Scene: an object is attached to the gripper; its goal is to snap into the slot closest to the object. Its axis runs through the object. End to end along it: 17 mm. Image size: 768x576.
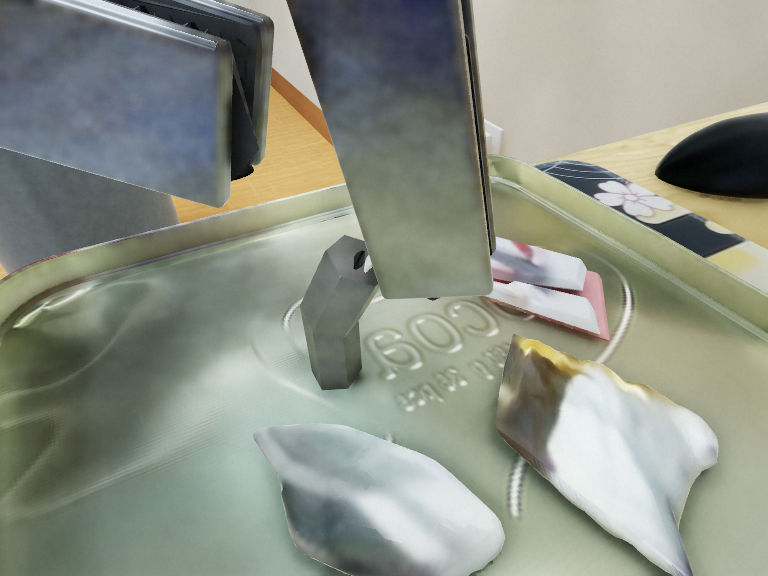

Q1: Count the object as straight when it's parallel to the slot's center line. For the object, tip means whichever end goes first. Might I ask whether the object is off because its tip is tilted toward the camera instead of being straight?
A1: No
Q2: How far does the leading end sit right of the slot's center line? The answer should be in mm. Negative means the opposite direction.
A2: +2.3
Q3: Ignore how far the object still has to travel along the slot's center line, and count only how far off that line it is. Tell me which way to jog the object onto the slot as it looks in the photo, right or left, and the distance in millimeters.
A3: Left, 2.3 millimeters
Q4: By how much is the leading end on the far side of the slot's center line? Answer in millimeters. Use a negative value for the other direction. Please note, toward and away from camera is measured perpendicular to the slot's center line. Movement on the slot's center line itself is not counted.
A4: -1.1
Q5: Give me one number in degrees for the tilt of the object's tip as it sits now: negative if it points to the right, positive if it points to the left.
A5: +9°
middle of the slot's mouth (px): (359, 259)
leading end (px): (366, 264)
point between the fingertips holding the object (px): (440, 269)
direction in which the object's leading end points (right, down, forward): [-0.51, 0.47, 0.72]
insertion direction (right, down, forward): [-0.40, 0.61, 0.68]
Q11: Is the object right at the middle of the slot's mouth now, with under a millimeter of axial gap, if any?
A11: yes
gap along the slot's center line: 0.7 mm
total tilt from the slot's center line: 10 degrees
